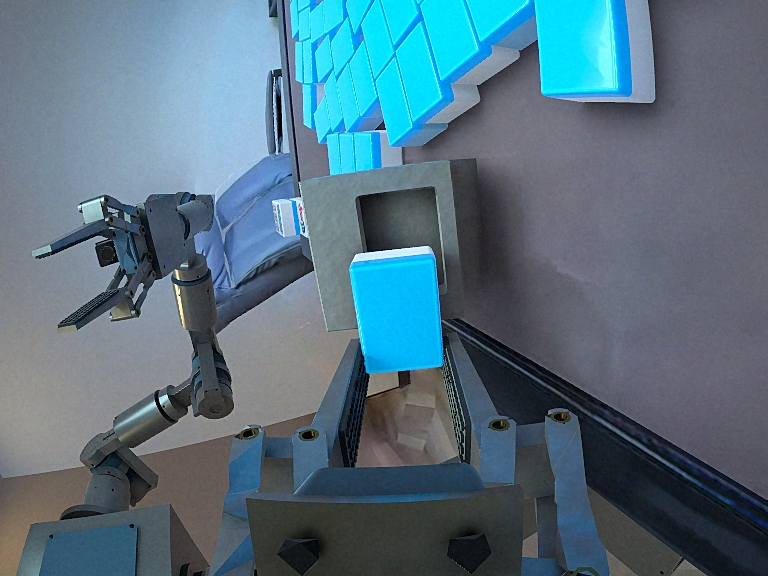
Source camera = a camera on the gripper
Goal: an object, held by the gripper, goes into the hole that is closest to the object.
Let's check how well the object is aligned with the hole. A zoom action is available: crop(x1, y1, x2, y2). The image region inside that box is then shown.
crop(190, 80, 590, 480)
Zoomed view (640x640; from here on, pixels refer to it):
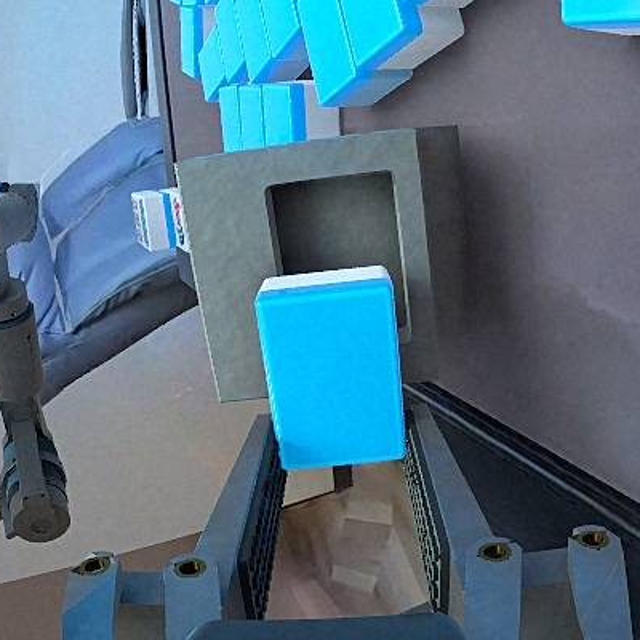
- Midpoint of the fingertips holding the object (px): (343, 444)
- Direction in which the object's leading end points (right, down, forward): [0.03, -0.29, 0.96]
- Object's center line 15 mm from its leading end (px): (333, 371)
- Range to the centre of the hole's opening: 18.8 cm
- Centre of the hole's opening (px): (340, 265)
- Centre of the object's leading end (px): (333, 353)

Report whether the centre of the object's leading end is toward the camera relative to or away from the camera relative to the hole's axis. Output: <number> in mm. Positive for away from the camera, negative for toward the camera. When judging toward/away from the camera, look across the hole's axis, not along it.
27
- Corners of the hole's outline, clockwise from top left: (263, 186), (394, 169), (412, 342), (289, 356)
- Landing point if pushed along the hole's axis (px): (333, 351)

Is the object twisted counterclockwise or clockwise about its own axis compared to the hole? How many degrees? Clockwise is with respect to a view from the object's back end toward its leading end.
1 deg clockwise
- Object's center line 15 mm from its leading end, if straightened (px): (332, 372)
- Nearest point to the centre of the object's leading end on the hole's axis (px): (340, 267)
